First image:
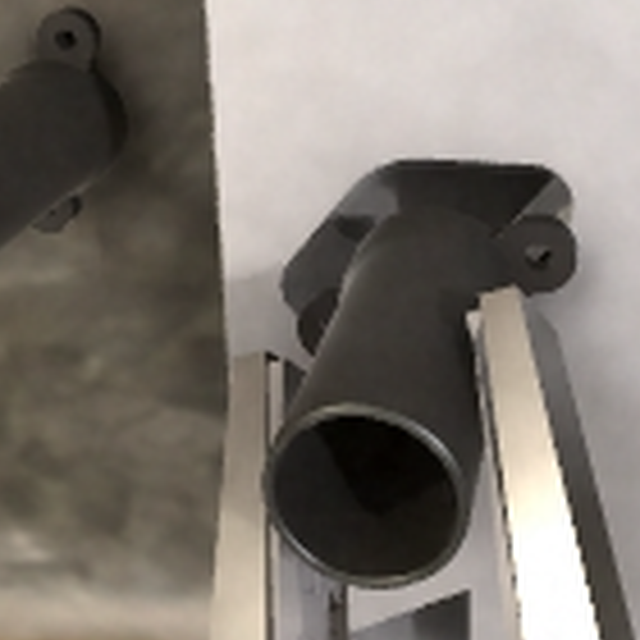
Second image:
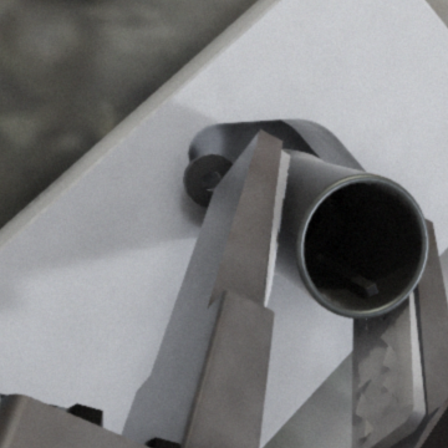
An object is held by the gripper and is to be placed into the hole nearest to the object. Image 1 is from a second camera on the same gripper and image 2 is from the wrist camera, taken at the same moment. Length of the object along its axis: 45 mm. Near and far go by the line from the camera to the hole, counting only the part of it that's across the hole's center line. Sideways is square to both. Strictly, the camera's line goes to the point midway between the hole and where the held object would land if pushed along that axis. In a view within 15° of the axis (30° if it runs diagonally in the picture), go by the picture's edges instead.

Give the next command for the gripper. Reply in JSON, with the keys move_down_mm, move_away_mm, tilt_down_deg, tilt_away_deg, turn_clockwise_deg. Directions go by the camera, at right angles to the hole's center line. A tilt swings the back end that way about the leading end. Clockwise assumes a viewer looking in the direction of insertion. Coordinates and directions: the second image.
{"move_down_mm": -5.7, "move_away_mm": 0.6, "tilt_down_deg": 0, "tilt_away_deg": 0, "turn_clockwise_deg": 0}
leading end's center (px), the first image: x=435, y=285
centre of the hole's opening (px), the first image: x=422, y=247
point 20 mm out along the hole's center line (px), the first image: x=393, y=321
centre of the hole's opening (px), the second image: x=292, y=182
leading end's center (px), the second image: x=280, y=208
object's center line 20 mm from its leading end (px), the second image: x=311, y=222
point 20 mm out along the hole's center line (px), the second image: x=325, y=193
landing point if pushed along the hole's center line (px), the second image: x=279, y=208
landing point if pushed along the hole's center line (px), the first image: x=436, y=283
